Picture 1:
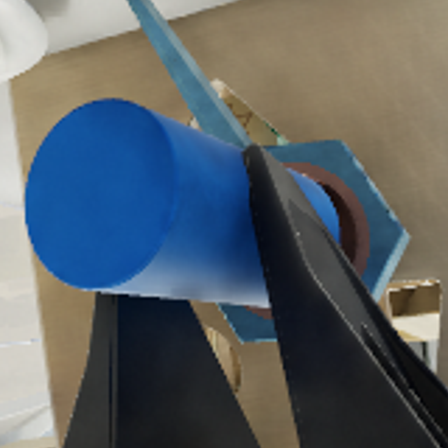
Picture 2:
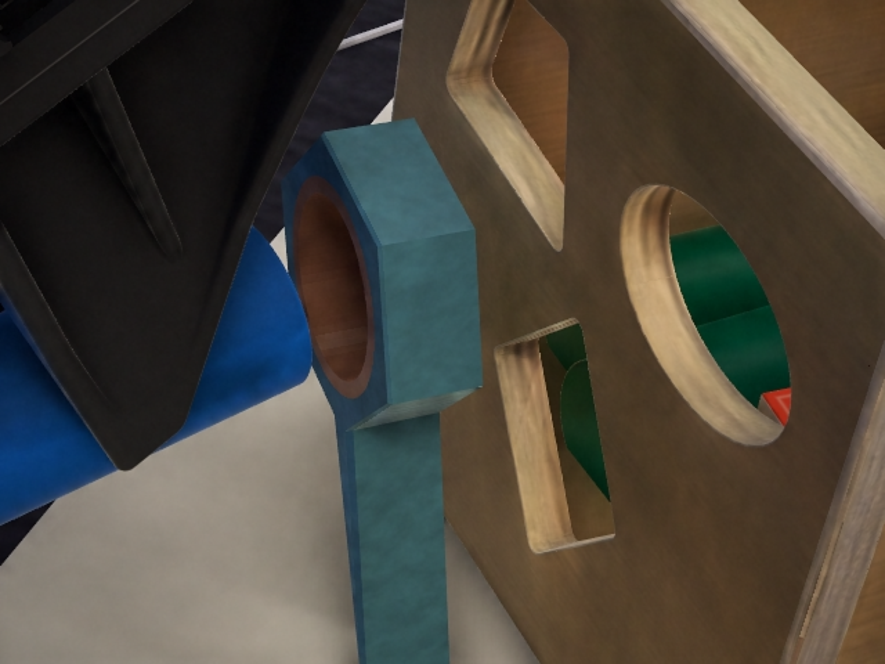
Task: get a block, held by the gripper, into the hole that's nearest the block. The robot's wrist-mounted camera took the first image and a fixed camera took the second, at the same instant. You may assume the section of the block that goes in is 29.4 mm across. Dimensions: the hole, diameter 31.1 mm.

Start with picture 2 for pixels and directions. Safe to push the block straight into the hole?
No. Swing the block's tail end 13 degrees toward the top of the picture and 5 degrees to the far side, pivoting on its leading end. Then guide it straight in.
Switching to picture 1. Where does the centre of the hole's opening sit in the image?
(289, 241)
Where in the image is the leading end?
(277, 238)
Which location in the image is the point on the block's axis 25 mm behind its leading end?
(216, 223)
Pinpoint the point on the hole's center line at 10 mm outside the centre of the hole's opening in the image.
(278, 239)
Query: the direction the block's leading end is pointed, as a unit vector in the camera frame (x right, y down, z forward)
[0.45, 0.12, 0.88]
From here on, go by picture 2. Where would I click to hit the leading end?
(264, 299)
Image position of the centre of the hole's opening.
(331, 287)
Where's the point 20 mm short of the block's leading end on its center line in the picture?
(155, 348)
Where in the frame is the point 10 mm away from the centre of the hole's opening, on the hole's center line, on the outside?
(273, 298)
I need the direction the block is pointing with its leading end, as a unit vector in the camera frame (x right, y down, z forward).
[0.82, -0.39, 0.42]
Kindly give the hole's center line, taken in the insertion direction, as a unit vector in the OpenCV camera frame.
[0.92, -0.18, 0.36]
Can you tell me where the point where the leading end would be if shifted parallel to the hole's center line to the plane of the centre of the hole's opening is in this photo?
(331, 287)
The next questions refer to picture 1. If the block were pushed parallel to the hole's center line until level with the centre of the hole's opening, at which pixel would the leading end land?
(289, 241)
